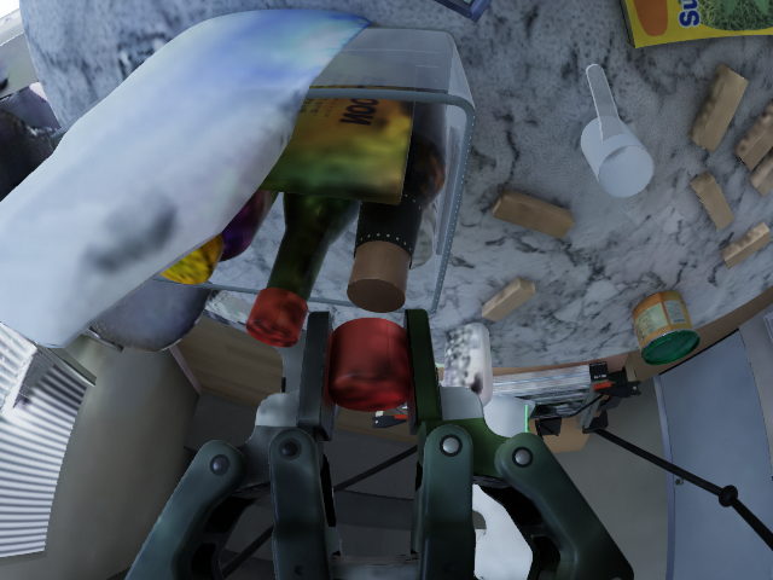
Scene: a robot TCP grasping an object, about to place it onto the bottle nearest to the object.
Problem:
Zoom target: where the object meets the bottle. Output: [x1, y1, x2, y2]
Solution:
[300, 230, 490, 420]
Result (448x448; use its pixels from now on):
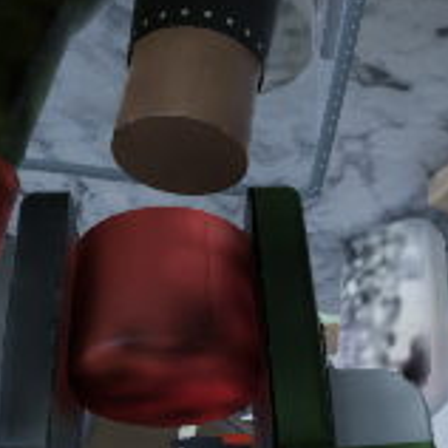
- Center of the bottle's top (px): (178, 158)

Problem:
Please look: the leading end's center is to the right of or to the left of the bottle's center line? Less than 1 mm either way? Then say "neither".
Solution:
neither
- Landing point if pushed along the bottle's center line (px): (182, 159)
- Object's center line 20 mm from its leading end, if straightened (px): (141, 396)

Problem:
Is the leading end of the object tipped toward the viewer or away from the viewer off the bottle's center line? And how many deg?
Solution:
Away, 9°
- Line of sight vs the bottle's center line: 56°

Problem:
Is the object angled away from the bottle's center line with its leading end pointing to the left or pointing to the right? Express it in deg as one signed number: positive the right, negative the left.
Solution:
-8

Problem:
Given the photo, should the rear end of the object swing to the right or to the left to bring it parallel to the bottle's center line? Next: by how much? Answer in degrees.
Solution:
Left, 8°
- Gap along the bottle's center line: 17.6 mm
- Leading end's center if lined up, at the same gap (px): (160, 261)
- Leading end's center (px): (164, 262)
